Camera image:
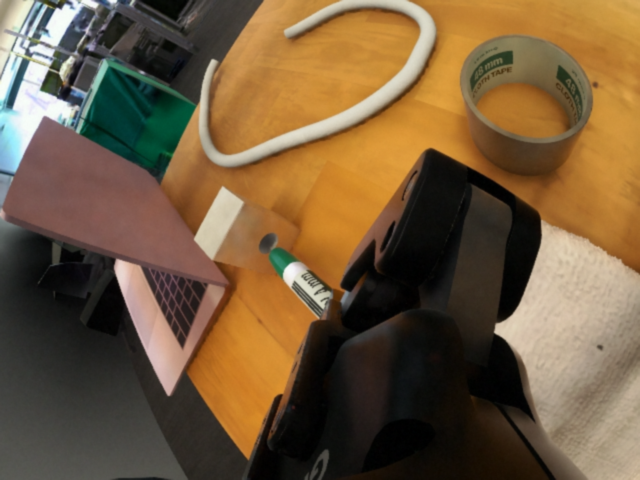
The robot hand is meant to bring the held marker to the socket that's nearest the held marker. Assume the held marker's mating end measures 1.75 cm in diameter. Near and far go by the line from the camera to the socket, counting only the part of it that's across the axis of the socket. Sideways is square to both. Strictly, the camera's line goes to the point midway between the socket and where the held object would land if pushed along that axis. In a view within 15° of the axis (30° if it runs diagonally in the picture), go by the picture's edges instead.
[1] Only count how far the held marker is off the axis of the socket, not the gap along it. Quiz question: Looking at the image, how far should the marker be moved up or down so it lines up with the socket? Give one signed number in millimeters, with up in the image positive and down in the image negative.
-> +3 mm
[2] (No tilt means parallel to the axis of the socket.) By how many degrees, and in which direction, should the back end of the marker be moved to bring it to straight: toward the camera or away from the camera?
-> 21°, away from the camera
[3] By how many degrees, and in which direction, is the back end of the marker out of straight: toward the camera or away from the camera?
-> 21°, toward the camera
